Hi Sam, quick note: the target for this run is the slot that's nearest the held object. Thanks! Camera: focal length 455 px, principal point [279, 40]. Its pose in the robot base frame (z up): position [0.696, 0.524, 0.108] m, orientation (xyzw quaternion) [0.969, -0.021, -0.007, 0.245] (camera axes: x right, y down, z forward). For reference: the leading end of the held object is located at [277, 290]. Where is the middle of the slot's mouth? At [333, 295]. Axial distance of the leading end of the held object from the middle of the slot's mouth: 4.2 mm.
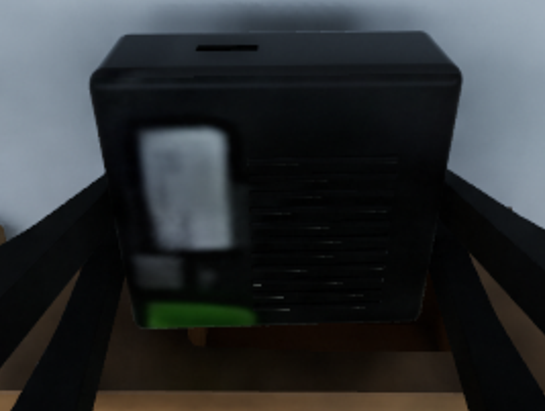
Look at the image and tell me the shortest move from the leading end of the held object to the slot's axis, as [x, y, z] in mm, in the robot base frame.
[15.5, -1.0, -1.7]
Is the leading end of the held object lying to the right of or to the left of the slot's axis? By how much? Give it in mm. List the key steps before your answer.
Leading end at [277, 290], slot at [333, 295]
Gap along the axis ≈ 4.2 mm
Pushed straight in, it lands at [277, 300]
Its miss has a component of 56.4 px to the left
Scale that way ≈ 3.71 px/mm
Offset = 56.4 / 3.71 = 15.2 mm
Answer: 15.2 mm left
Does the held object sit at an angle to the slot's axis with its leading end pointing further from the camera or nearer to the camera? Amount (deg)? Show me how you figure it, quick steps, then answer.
Leading end at [277, 290]
50 mm back along its center line: [276, 132]
If it were straight, that would be at [282, 144]
The difference has a component of 12.2 px further from the camera
At about 3.09 px/mm, that's 12.2 / 3.09 = 3.9 mm
Its tail end leans asin(3.9 / 50) = 4° that way, so its leading end points nearer to the camera
Answer: 4 degrees nearer
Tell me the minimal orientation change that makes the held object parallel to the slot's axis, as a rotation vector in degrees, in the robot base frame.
[5, 0, -1]
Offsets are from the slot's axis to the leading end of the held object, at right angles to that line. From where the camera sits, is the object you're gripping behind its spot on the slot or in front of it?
In front
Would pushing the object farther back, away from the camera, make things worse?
No
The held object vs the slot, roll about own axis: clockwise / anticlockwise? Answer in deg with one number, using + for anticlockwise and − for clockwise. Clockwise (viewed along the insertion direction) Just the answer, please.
+1
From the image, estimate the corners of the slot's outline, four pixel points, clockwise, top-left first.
[201, 247], [455, 250], [494, 352], [184, 350]
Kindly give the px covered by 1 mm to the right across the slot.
3.7
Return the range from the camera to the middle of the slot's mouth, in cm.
14.3 cm
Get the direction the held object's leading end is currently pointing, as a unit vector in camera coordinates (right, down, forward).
[0.00, 0.92, 0.40]
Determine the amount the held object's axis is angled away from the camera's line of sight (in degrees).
38
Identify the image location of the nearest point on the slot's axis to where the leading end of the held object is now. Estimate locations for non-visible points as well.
[335, 285]
